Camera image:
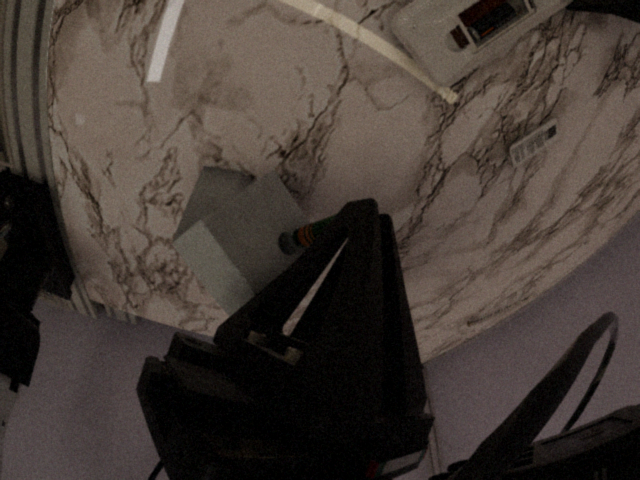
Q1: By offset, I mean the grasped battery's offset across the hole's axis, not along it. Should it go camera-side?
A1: Yes.
